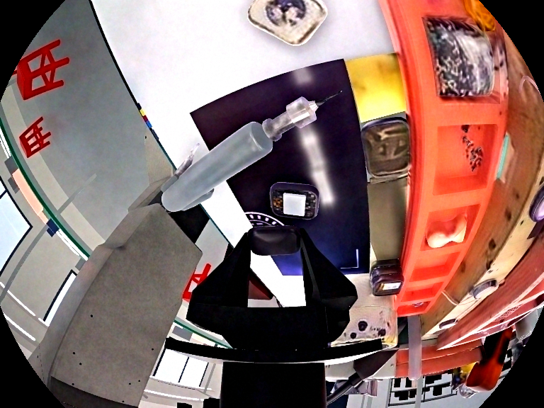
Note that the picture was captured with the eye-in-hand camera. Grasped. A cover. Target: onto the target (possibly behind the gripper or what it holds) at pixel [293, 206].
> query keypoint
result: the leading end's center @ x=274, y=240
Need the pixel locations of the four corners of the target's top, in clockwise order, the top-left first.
x=282, y=194, x=305, y=197, x=304, y=217, x=283, y=214
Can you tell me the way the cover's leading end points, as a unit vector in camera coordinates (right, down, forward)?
[0.01, -0.65, 0.76]
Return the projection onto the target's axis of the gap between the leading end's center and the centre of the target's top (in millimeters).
35.4 mm
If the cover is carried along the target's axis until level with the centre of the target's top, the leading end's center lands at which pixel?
x=283, y=210
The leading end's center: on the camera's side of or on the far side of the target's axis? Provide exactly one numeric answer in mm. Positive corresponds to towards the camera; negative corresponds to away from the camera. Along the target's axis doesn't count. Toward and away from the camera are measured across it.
-9.2
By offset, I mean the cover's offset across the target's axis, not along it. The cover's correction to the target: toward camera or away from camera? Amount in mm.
Toward camera, 9.2 mm.
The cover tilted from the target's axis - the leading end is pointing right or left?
left
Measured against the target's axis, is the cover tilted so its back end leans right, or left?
right
